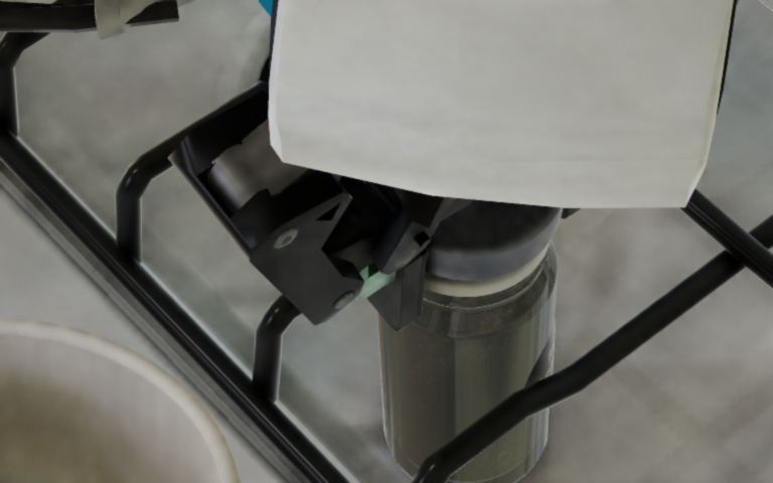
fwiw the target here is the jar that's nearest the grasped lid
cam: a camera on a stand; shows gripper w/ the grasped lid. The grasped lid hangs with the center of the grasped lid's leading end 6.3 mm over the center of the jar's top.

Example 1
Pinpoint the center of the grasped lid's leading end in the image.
(466, 195)
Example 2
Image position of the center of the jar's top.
(465, 212)
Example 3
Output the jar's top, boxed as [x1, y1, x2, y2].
[381, 146, 550, 282]
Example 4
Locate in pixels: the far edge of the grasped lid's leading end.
(467, 110)
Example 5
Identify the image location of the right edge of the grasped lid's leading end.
(563, 197)
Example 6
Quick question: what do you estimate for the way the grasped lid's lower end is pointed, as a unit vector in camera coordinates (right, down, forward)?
[-0.04, 0.45, 0.89]
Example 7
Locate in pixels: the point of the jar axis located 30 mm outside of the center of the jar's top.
(465, 130)
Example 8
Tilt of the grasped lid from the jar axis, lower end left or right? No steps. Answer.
Left
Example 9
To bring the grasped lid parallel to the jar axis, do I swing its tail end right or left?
Left
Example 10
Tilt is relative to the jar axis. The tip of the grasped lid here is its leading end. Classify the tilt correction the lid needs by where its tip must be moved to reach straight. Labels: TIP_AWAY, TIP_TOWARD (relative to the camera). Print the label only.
TIP_TOWARD
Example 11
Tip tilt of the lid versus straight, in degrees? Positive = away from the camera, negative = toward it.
+9°
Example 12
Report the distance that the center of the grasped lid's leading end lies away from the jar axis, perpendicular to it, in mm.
0 mm
